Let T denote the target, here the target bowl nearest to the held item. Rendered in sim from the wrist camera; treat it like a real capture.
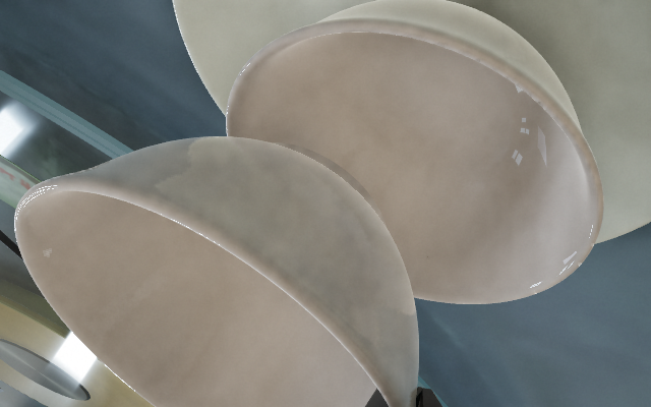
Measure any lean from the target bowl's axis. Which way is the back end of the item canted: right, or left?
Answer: It's canted left.
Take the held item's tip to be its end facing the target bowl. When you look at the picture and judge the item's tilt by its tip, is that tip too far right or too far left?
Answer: The tip is too far right.
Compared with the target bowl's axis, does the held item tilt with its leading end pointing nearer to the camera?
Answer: no
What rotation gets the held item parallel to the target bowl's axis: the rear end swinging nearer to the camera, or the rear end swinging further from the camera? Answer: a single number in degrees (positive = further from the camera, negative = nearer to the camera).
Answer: 2
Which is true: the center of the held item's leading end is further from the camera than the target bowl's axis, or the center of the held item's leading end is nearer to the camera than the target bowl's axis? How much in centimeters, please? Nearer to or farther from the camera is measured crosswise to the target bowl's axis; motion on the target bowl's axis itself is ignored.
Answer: 0.97 cm further
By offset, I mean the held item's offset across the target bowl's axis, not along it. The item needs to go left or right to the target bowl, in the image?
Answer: Right
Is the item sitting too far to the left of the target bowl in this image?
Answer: Yes
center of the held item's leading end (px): [309, 212]
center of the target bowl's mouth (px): [397, 189]
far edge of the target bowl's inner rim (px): [350, 270]
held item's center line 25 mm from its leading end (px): [264, 273]
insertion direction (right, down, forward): [0.38, -0.73, 0.57]
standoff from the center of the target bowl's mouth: 1.44 cm
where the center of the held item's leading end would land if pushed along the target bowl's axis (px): [327, 177]
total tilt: 7°
